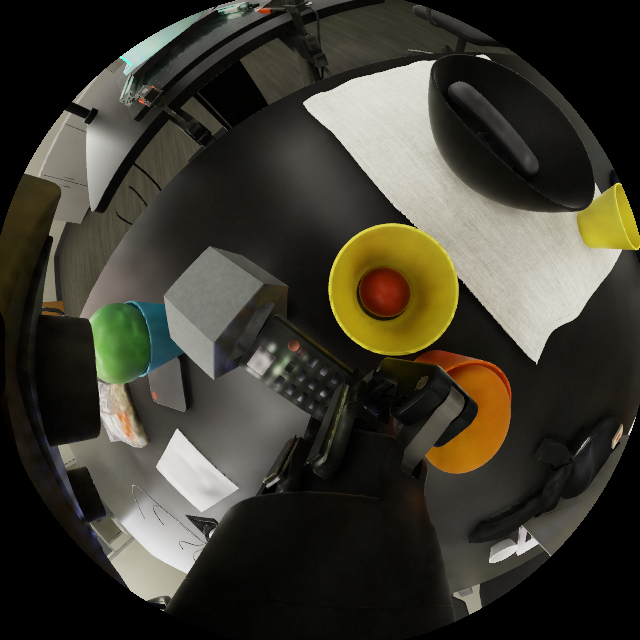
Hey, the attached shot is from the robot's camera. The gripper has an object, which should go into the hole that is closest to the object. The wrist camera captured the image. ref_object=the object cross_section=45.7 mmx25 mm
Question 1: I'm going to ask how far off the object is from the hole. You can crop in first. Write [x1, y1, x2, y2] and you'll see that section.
[210, 250, 380, 420]
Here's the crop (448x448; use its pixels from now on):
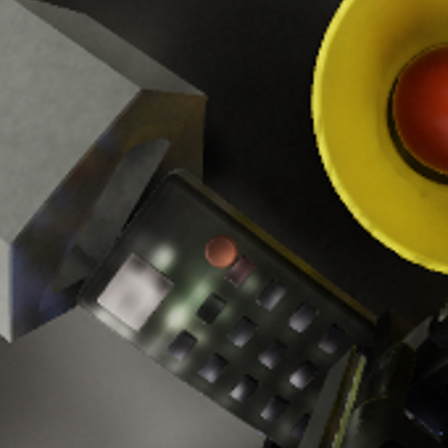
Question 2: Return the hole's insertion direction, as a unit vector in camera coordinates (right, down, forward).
[-0.82, -0.57, 0.11]
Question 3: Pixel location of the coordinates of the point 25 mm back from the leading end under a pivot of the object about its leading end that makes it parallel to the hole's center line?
[197, 283]
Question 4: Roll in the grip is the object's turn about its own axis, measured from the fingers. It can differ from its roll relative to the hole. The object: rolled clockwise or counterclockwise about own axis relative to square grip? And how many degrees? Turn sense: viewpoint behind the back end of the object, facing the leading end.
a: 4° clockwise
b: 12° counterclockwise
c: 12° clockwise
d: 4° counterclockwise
c
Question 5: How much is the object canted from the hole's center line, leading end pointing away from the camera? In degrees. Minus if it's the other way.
-14
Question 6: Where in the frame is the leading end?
[125, 230]
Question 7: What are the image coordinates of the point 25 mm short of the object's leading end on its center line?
[197, 284]
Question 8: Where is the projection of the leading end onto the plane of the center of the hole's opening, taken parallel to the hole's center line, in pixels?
[115, 222]
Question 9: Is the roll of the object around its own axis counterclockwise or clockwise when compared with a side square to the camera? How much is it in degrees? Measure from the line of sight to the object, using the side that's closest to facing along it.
Counterclockwise, 12°
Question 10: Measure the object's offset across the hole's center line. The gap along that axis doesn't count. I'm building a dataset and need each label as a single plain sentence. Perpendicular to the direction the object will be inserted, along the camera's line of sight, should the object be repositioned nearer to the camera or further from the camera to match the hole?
It should be repositioned nearer to the camera.
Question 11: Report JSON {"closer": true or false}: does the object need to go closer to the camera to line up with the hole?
{"closer": true}
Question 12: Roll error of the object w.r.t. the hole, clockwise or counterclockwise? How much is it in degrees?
Clockwise, 12°
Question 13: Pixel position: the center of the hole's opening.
[110, 215]
